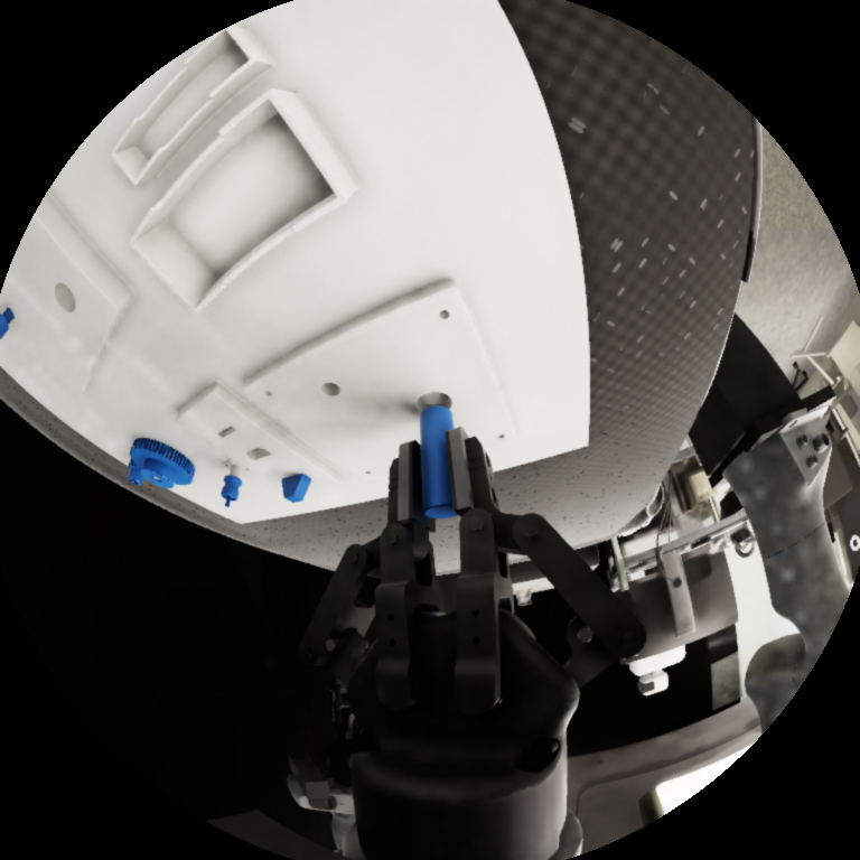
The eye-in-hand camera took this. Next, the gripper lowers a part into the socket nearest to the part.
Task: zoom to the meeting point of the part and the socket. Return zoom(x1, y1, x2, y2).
zoom(350, 390, 510, 550)
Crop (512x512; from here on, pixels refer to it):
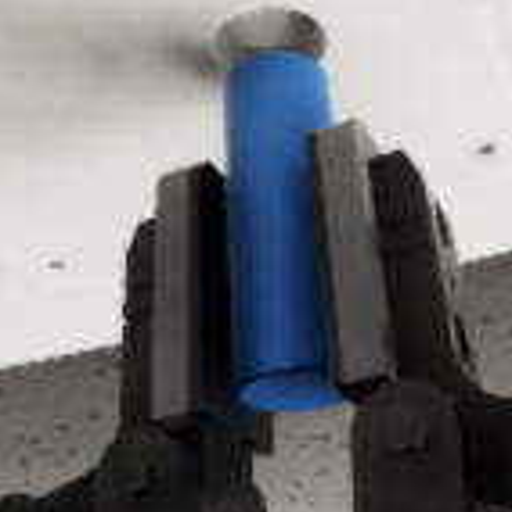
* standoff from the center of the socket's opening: 4.0 mm
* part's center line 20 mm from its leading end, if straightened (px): (285, 196)
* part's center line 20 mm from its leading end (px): (284, 196)
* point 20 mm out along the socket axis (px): (278, 157)
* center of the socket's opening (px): (269, 47)
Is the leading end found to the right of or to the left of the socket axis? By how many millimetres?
0.5 mm right
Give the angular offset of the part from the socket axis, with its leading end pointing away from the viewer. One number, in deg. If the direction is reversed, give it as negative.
0
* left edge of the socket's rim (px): (211, 52)
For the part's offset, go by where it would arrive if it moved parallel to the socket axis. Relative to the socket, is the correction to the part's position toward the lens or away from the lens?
Toward the lens
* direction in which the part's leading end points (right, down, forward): [-0.05, -0.82, 0.57]
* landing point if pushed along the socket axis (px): (273, 62)
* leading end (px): (275, 83)
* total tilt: 0°
